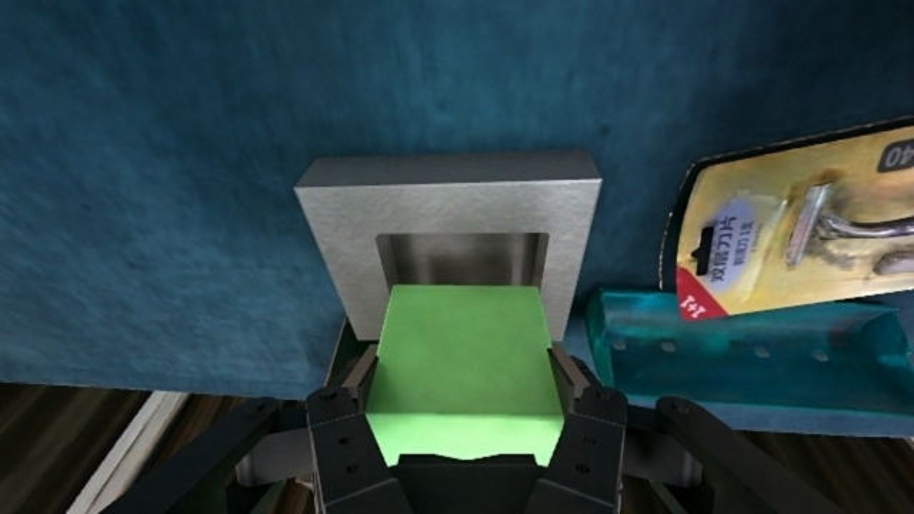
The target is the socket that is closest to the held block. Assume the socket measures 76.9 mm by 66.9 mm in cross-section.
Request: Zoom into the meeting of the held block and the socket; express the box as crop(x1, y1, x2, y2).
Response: crop(260, 104, 670, 514)
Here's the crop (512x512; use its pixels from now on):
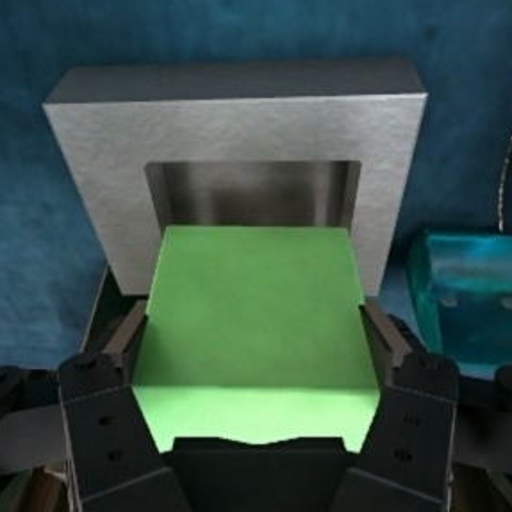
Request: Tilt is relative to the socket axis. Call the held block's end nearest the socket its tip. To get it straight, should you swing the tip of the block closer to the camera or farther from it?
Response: closer
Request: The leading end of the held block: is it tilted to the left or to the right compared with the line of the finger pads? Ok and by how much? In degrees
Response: right, 2°
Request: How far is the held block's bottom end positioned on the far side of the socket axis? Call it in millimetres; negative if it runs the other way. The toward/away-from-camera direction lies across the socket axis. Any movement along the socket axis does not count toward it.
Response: 26.7
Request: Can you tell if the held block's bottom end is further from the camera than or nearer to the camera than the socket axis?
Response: further
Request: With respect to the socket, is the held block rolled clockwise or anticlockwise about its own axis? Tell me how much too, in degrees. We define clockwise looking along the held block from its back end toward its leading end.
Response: clockwise, 2°
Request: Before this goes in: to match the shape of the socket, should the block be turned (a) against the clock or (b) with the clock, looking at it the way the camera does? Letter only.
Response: a
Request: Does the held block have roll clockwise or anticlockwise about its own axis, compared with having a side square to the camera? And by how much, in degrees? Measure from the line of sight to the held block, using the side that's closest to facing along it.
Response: anticlockwise, 2°
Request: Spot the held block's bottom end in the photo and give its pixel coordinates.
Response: (255,277)
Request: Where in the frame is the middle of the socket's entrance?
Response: (253,227)
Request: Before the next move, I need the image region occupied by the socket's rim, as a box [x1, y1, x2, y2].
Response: [140, 157, 362, 278]
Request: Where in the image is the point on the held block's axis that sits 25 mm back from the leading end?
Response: (253,326)
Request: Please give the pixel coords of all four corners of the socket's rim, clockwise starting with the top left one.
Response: (140,161), (362,157), (344,278), (172,278)
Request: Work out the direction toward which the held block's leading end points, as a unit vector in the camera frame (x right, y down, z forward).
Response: [0.05, -0.60, 0.80]
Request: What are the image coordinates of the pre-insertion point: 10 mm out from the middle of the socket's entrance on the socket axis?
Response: (253,246)
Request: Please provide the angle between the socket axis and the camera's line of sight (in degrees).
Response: 47°
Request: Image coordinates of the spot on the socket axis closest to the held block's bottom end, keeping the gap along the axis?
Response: (253,234)
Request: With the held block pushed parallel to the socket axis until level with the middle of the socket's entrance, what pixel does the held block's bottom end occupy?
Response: (255,270)
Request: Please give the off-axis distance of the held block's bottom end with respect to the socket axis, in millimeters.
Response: 26.7 mm
